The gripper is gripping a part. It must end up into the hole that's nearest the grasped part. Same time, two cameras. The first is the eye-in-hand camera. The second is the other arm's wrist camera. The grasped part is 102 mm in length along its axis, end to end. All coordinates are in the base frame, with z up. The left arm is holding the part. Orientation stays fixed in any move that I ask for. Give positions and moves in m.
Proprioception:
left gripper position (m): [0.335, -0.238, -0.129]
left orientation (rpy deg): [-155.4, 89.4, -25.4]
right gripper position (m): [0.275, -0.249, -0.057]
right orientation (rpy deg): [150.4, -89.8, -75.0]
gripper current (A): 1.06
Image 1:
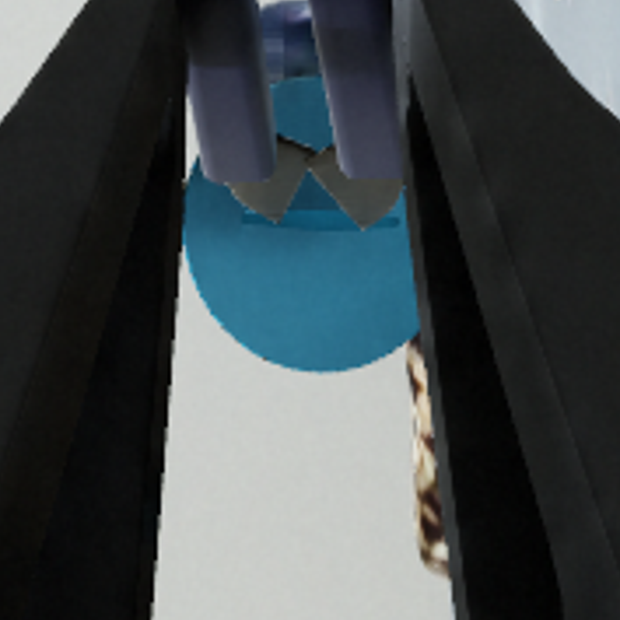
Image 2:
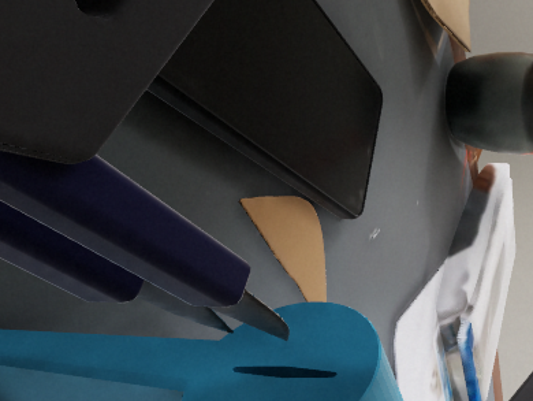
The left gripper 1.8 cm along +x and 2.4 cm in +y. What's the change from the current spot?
[0.018, 0.024, 0.000]
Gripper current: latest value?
1.06 A
